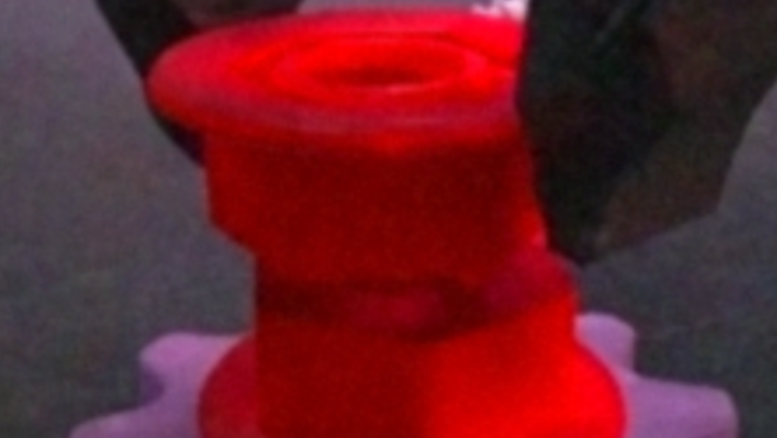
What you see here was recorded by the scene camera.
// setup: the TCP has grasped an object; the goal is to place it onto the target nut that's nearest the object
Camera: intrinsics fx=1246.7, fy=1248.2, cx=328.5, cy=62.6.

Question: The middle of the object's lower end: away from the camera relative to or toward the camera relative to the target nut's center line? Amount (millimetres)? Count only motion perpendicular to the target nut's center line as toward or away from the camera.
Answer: Toward, 1.2 mm
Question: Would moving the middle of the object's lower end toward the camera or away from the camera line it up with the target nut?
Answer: Away
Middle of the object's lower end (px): (382, 215)
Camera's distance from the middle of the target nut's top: 10.1 cm
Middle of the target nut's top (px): (409, 261)
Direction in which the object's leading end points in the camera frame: [0.02, 0.97, 0.25]
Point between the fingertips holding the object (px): (372, 211)
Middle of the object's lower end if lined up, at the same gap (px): (408, 209)
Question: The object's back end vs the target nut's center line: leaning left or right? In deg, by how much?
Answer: Right, 0.3°
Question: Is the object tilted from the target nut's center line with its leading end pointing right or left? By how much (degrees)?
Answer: Left, 0.3°
